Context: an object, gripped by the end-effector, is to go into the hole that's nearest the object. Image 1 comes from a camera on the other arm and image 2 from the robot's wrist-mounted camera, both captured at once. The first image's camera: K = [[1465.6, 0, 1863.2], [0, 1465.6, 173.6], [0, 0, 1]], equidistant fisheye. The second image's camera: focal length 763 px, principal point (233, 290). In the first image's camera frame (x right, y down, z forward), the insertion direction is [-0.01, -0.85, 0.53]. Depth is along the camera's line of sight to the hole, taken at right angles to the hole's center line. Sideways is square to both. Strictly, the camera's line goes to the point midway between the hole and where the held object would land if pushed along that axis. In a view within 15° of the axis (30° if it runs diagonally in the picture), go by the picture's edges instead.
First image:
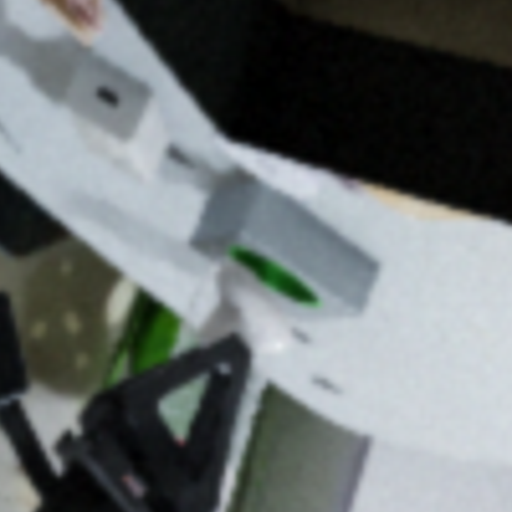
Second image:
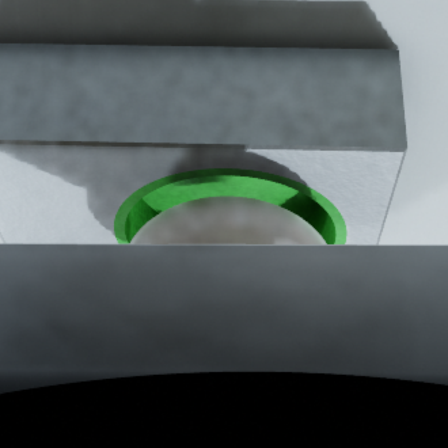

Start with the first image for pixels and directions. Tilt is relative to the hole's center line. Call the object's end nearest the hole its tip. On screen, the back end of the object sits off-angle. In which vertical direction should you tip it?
Down

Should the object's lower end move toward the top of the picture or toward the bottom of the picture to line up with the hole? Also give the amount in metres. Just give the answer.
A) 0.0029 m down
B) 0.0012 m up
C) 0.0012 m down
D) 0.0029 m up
A
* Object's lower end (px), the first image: (259, 300)
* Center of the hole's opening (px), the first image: (274, 277)
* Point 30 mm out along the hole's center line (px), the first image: (252, 336)
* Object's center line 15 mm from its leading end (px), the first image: (241, 323)
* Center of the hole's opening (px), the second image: (230, 238)
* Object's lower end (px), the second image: (229, 280)
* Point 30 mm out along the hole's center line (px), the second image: (225, 350)
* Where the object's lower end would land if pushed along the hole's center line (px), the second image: (231, 231)
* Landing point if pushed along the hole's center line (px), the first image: (269, 273)
